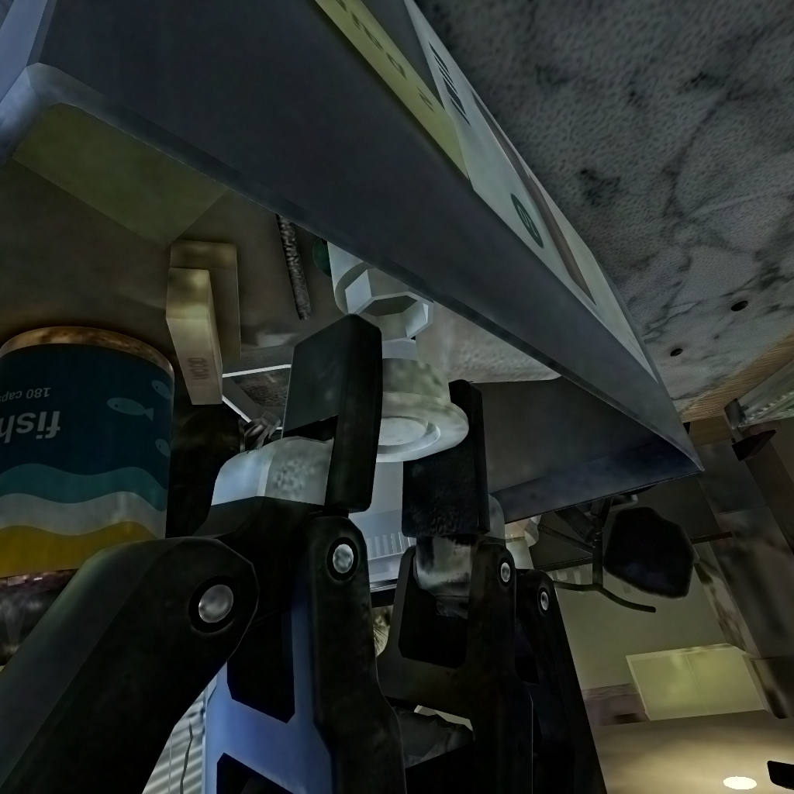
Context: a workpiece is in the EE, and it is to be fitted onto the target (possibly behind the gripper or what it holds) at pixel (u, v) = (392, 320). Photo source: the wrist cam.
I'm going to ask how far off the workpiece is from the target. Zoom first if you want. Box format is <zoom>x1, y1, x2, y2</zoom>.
<zoom>250, 240, 480, 470</zoom>
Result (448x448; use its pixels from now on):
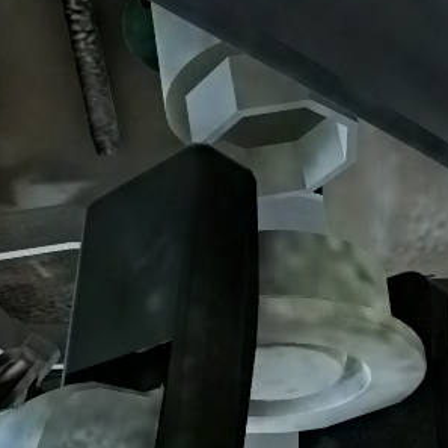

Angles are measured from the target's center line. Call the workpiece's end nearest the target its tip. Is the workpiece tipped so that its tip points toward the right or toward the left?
Its tip points toward the right.

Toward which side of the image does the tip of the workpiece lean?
Right

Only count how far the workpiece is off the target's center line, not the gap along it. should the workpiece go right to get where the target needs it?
yes

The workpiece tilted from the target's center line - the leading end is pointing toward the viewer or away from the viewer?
Away

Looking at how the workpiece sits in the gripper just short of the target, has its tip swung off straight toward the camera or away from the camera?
Its tip has swung 3° away from the camera.

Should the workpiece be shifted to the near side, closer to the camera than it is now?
No

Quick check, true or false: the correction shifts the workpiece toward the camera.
False
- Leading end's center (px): (271, 291)
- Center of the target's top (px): (277, 155)
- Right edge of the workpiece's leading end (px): (386, 281)
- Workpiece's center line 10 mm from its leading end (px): (274, 366)
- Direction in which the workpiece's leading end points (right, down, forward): [-0.05, -0.89, 0.46]
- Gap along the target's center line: 19.8 mm
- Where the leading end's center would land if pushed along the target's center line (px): (247, 157)
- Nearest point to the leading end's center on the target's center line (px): (303, 288)
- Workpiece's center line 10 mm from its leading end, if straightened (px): (284, 366)
